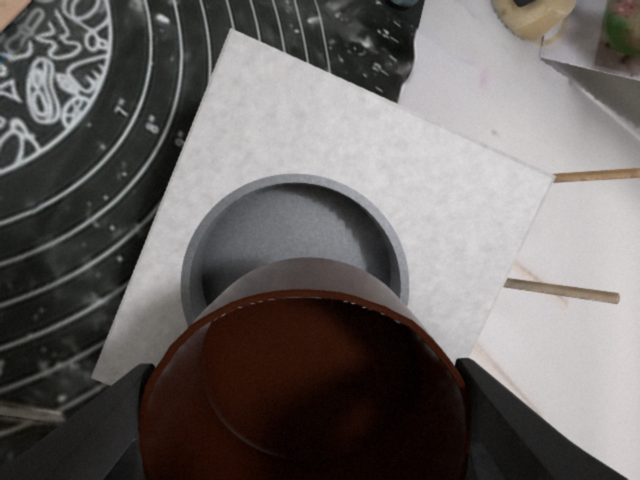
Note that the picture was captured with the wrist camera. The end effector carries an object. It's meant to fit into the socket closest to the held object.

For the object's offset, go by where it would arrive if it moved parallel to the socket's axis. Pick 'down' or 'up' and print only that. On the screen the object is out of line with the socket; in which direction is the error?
down
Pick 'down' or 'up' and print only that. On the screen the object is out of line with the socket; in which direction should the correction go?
up
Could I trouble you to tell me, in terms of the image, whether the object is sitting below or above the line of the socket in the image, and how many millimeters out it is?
Below, 13.6 mm
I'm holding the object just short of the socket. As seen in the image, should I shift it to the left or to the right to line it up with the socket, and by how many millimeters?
To the left, 3.7 mm
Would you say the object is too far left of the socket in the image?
No
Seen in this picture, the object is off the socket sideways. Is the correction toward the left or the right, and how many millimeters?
Toward the left, 3.7 mm
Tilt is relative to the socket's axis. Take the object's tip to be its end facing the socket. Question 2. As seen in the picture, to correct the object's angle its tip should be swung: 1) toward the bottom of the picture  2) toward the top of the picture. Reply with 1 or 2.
1
